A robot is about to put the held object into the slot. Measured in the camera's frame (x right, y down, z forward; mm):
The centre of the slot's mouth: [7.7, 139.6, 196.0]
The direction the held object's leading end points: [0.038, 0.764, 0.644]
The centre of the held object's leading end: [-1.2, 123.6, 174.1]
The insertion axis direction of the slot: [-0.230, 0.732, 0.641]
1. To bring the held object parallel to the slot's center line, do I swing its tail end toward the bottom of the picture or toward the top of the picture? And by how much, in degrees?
down, 1°
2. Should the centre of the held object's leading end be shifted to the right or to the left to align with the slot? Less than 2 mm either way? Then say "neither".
right
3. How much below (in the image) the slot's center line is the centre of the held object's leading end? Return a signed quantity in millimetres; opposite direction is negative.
5.9
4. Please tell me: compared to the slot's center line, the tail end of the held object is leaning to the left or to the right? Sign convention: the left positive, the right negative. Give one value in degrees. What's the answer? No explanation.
15
